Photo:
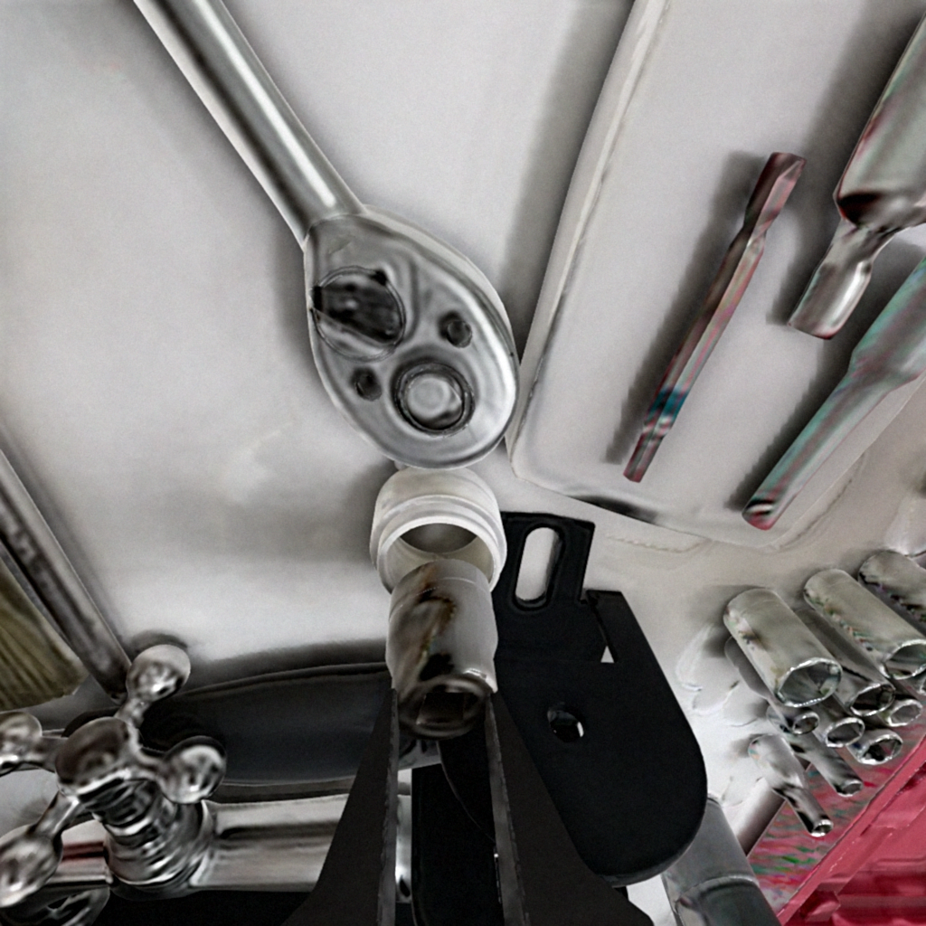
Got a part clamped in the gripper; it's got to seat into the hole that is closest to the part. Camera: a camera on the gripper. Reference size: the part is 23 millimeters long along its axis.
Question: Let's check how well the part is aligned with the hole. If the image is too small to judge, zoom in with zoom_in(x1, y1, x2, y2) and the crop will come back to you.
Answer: zoom_in(330, 500, 600, 770)
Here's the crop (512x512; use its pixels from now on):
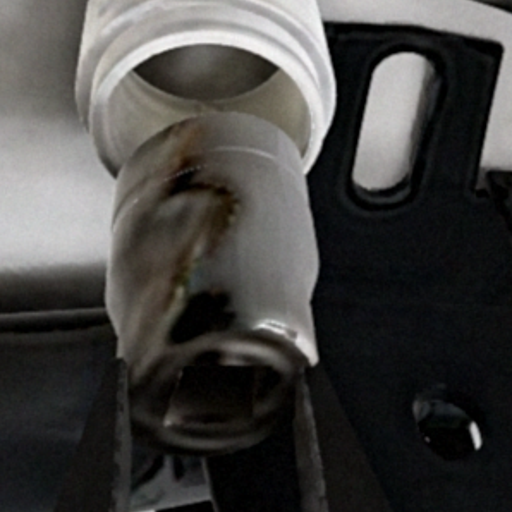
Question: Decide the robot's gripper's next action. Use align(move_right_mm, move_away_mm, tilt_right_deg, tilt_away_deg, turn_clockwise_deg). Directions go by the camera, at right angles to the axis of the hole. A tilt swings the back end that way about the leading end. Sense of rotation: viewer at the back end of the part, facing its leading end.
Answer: align(0.4, -4.6, 0, -4, 0)
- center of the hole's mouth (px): (207, 129)
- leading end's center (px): (206, 183)
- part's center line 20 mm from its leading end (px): (214, 356)
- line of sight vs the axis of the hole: 37 degrees
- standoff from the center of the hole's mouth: 3 mm
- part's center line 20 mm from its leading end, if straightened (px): (215, 345)
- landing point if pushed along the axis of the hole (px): (205, 166)
